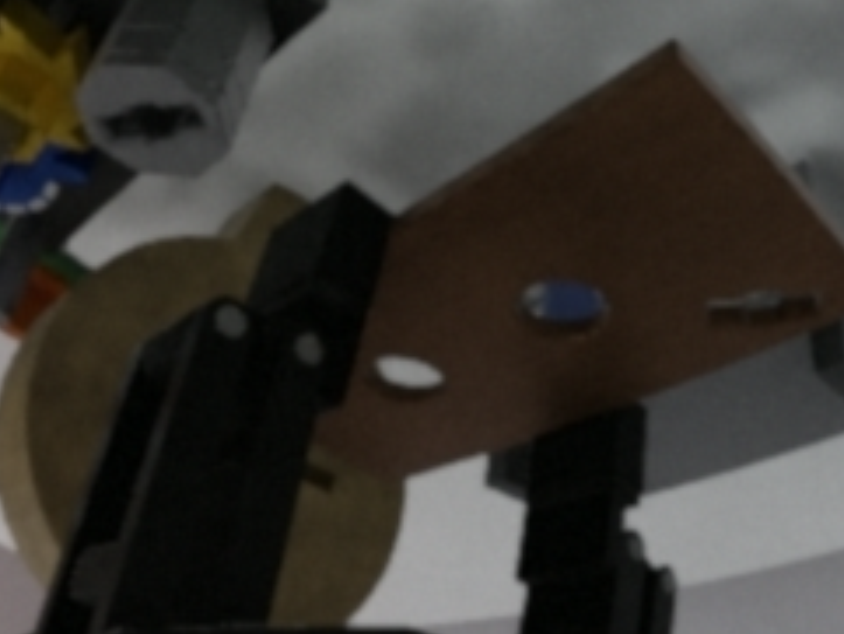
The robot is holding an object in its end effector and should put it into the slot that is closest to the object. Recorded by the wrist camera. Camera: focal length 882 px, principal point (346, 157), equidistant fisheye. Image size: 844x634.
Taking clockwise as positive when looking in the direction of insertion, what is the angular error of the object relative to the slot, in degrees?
4.0°

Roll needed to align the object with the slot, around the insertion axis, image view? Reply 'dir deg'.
ccw 4.0

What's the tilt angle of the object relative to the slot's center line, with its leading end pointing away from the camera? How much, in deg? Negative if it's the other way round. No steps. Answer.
-1.3

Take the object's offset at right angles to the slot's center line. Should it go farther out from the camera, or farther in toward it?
Farther out from the camera, 7.6 mm.

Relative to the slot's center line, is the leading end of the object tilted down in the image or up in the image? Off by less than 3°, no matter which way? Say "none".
none
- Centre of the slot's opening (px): (240, 441)
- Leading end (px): (289, 421)
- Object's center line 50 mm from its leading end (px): (481, 339)
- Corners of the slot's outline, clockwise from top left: (141, 379), (336, 473), (332, 494), (133, 400)
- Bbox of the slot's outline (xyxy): [133, 379, 336, 494]
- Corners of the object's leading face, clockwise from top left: (181, 345), (391, 469), (387, 486), (174, 363)
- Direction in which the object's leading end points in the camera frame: [-0.62, 0.45, 0.64]
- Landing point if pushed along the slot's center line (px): (212, 449)
